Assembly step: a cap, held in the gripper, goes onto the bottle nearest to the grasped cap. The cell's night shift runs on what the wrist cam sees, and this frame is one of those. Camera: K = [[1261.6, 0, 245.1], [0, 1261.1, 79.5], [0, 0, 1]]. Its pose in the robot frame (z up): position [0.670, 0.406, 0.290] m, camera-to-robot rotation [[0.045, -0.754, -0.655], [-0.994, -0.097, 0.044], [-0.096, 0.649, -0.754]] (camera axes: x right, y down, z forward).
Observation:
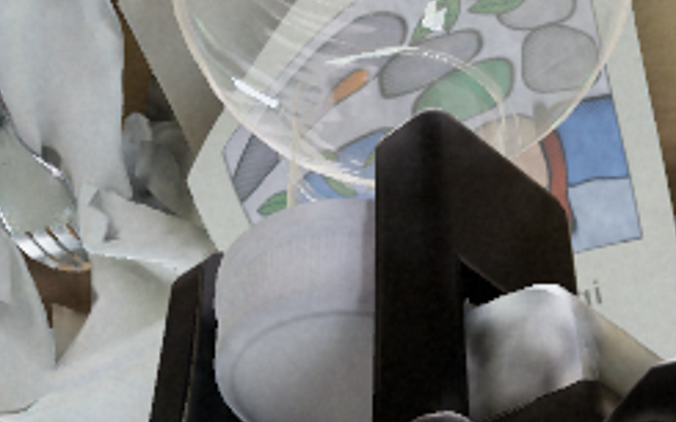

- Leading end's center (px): [353, 290]
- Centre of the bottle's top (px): [396, 149]
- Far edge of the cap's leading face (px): [352, 372]
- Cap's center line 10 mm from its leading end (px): [351, 371]
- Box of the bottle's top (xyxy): [275, 55, 520, 231]
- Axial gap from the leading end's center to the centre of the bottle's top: 18.7 mm
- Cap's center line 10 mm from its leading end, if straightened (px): [349, 370]
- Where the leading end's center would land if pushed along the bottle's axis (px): [358, 165]
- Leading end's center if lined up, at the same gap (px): [395, 275]
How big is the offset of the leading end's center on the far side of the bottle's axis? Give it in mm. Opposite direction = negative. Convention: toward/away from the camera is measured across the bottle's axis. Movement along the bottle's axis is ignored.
2.7
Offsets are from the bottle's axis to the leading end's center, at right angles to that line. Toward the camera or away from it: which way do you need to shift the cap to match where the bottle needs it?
Toward
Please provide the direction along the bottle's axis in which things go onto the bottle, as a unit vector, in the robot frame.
[0.00, 0.00, -1.00]
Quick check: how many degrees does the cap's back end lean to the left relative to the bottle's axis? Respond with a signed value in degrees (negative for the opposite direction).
-1.0
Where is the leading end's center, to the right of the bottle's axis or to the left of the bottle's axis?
Left
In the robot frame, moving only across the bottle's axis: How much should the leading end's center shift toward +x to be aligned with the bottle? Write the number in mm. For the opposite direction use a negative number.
3.1
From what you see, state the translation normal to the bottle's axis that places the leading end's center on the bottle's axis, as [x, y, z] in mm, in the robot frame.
[3.1, -4.1, 0.0]
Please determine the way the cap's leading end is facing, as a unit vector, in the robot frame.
[0.01, 0.02, -1.00]
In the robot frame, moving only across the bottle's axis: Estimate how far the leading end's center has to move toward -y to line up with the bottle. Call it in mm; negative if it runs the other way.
4.1
